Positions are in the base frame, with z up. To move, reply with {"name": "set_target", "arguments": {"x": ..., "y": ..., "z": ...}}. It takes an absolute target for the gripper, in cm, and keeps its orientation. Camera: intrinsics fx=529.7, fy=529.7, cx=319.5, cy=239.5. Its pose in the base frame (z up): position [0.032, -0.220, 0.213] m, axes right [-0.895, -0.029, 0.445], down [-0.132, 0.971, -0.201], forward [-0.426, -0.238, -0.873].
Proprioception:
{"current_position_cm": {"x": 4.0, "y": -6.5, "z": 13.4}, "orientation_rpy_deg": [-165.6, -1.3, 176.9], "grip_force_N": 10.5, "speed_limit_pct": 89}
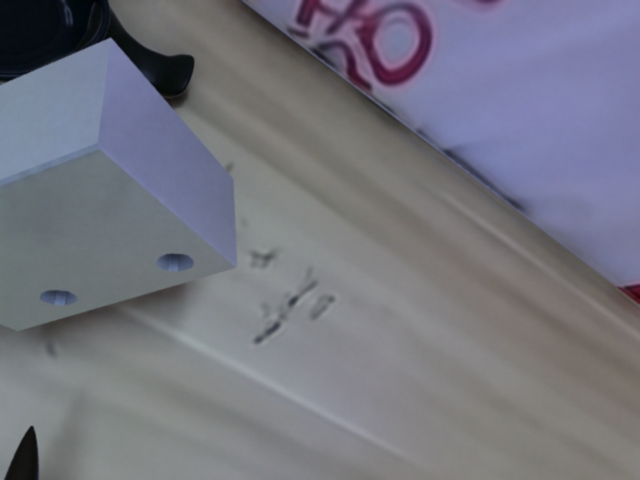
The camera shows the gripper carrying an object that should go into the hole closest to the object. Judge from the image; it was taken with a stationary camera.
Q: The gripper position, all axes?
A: {"x": 4.0, "y": -6.5, "z": 13.4}

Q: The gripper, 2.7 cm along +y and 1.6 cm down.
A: {"name": "set_target", "arguments": {"x": 4.0, "y": -3.8, "z": 11.8}}

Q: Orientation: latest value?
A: [-165.6, -1.3, 176.9]

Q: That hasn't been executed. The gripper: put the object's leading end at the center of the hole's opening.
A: {"name": "set_target", "arguments": {"x": 3.9, "y": -9.4, "z": 12.1}}
